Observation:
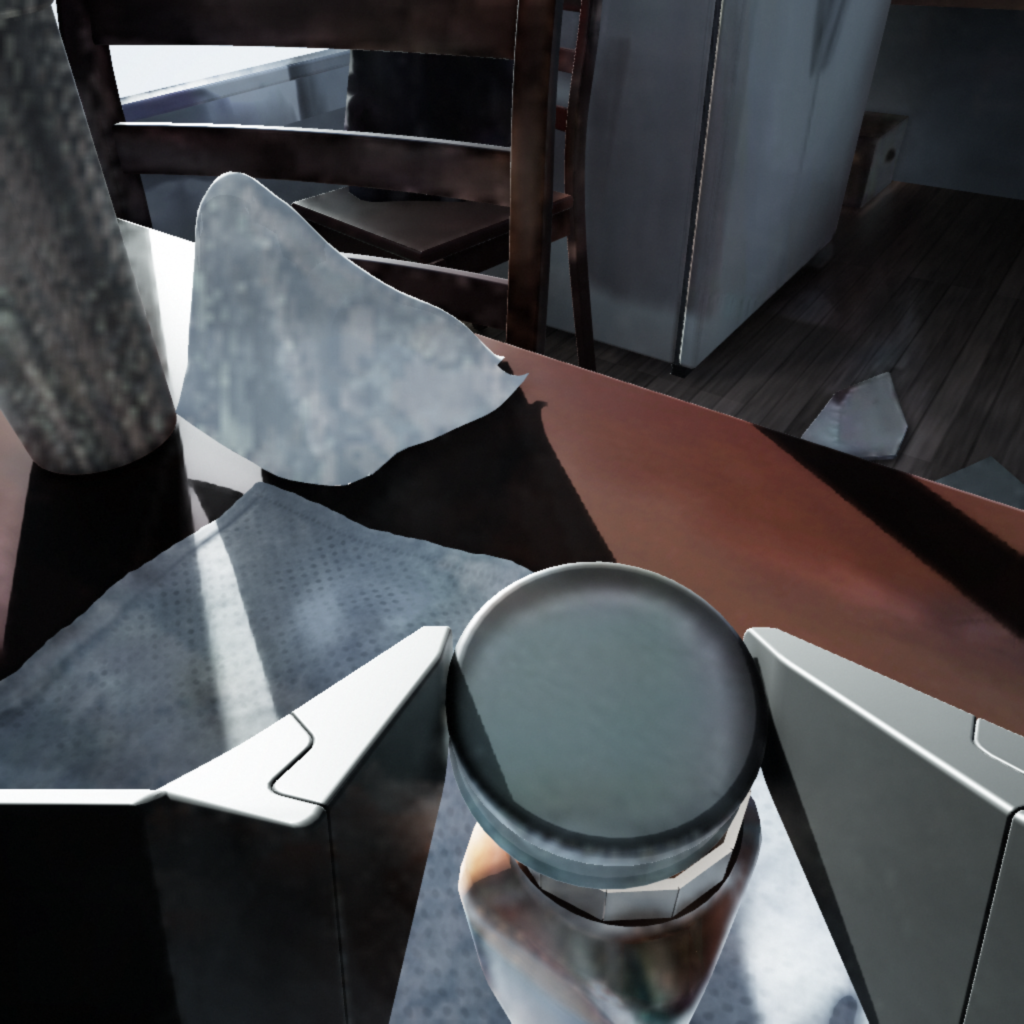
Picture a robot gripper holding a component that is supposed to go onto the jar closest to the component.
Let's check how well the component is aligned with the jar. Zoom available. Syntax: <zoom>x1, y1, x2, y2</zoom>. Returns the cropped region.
<zoom>310, 494, 840, 1024</zoom>
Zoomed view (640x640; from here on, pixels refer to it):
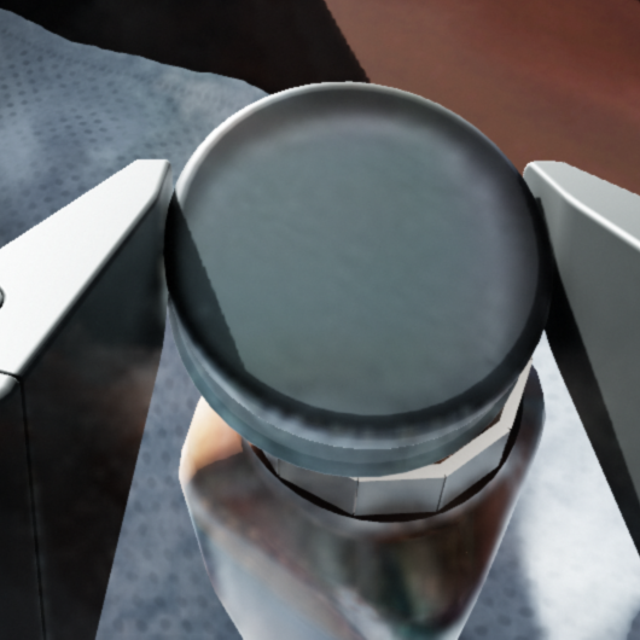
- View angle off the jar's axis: 31 deg
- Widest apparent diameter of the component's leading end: 369 px
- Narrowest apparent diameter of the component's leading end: 336 px
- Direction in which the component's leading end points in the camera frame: [0.00, 0.66, 0.75]

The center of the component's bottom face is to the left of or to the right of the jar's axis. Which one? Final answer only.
Left
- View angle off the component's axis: 26 deg

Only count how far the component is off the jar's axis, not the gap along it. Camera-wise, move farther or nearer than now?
Nearer

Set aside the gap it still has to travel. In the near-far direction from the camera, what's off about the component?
It's too far from the camera.

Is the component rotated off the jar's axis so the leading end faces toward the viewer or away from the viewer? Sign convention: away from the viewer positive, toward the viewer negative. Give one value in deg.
+8

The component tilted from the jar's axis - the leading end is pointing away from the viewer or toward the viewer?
Away

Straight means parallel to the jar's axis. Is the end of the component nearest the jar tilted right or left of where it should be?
left

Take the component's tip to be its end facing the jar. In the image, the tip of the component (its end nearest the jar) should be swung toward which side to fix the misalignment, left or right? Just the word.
right
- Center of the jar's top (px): [377, 329]
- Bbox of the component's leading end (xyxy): [167, 135, 529, 478]
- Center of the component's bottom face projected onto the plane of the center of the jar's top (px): [344, 315]
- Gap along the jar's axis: 7 mm
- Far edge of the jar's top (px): [387, 210]
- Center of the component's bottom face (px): [346, 284]
